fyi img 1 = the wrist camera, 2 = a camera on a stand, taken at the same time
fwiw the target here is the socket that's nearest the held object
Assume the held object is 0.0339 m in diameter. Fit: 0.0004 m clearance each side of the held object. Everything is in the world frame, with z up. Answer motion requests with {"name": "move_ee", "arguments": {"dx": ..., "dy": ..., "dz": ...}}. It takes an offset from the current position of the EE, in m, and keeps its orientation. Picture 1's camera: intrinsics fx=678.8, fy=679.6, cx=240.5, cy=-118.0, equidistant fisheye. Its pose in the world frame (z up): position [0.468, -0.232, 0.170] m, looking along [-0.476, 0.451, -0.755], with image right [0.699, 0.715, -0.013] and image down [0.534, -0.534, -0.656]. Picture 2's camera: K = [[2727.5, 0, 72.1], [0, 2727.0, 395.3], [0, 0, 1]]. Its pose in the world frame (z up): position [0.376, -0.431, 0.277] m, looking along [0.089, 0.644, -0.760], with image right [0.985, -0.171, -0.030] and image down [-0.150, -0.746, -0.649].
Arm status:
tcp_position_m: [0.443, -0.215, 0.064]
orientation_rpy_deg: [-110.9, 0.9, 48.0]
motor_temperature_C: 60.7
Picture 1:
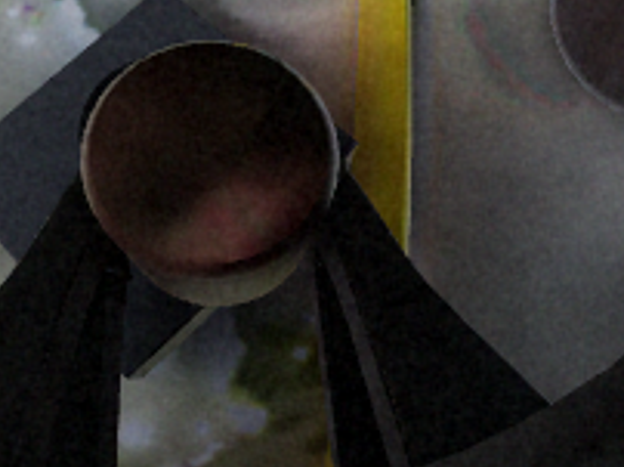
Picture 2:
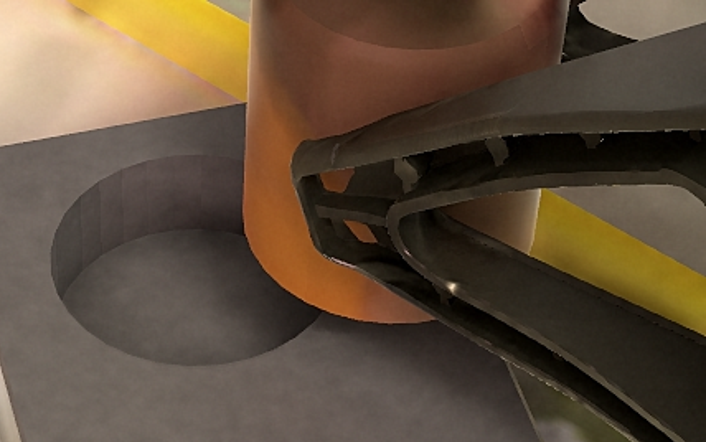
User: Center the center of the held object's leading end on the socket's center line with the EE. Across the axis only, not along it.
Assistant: {"name": "move_ee", "arguments": {"dx": -0.022, "dy": 0.005, "dz": 0.000}}

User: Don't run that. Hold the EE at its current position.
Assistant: {"name": "move_ee", "arguments": {"dx": 0.000, "dy": 0.000, "dz": 0.000}}
